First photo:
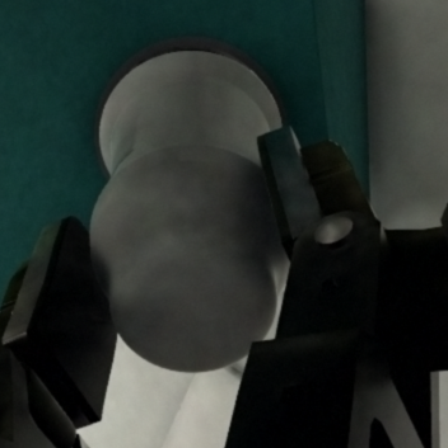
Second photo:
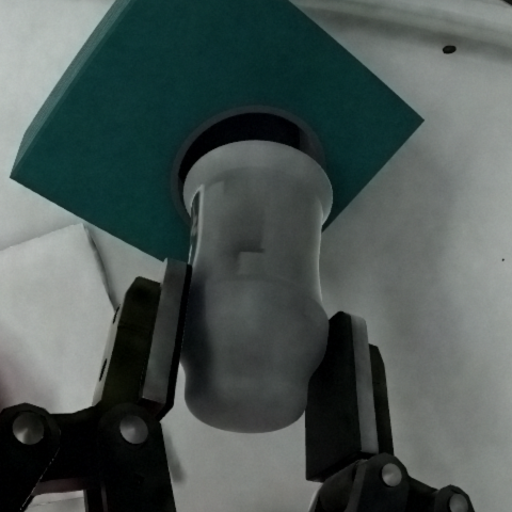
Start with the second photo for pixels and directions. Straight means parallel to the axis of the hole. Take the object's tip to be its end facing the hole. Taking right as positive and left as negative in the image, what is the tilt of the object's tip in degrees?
19°

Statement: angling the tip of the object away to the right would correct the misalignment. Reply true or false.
false

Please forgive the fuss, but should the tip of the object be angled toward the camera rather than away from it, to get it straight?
No

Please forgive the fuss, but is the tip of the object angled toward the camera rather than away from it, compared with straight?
Yes

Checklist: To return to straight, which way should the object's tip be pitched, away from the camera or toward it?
The tip should be pitched 9° away from the camera.
